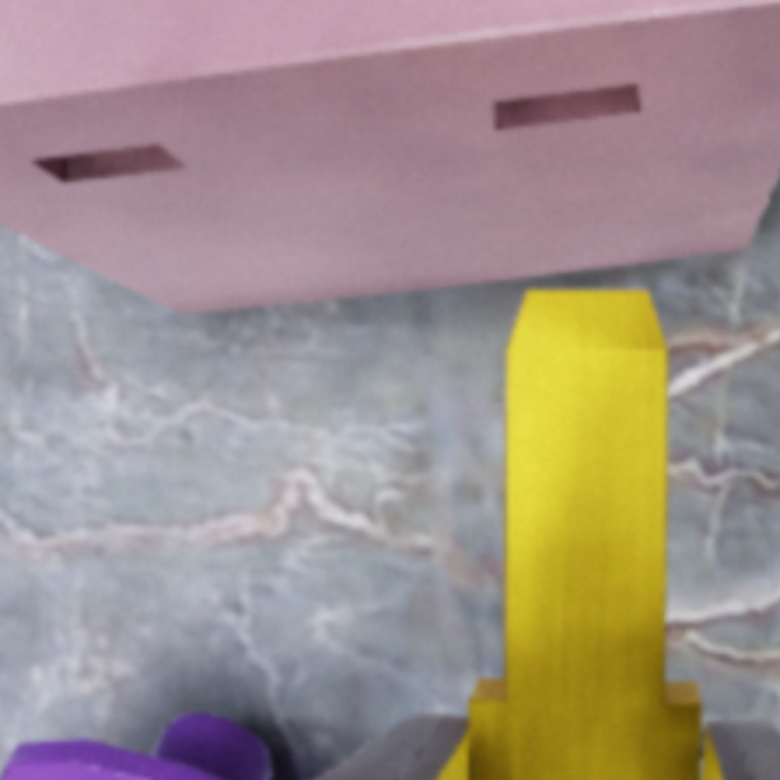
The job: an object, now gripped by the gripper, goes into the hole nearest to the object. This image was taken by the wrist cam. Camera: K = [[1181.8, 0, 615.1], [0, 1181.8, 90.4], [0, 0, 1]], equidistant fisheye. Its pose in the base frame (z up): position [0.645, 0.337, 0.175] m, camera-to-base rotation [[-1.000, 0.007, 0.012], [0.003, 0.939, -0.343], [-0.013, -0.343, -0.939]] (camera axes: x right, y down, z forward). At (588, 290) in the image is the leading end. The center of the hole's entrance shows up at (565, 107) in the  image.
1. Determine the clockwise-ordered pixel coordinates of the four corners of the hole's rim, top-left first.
(486, 102), (640, 83), (640, 111), (495, 129)
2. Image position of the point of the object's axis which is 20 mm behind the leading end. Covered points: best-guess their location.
(586, 529)
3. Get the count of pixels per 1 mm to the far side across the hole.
3.7
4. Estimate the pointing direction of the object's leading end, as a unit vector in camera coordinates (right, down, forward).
[0.01, -0.98, 0.22]
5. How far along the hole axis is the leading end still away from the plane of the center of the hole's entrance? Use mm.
17.7 mm
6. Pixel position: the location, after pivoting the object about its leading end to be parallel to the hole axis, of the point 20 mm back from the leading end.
(619, 530)
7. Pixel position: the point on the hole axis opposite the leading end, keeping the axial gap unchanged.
(589, 298)
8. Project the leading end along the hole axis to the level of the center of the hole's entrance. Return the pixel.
(563, 92)
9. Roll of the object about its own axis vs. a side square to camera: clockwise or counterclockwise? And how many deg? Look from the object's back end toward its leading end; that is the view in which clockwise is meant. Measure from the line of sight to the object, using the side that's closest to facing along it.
2 degrees counterclockwise
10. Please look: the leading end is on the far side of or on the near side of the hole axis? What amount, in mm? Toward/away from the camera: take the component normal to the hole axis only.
3.9 mm to the near side
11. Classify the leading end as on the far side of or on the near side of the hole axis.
near side
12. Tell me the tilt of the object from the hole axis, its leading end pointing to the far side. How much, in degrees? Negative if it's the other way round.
-8
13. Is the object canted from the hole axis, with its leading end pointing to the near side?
yes
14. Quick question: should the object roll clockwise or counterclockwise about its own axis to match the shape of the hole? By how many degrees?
1 degree clockwise
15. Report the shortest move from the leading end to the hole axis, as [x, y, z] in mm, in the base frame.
[0.0, 0.0, -3.9]
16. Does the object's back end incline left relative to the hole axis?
yes
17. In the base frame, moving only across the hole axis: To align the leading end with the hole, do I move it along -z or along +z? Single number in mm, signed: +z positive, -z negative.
-3.9
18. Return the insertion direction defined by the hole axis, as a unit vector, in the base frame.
[0.12, -0.99, 0.00]
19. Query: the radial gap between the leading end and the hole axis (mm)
3.9
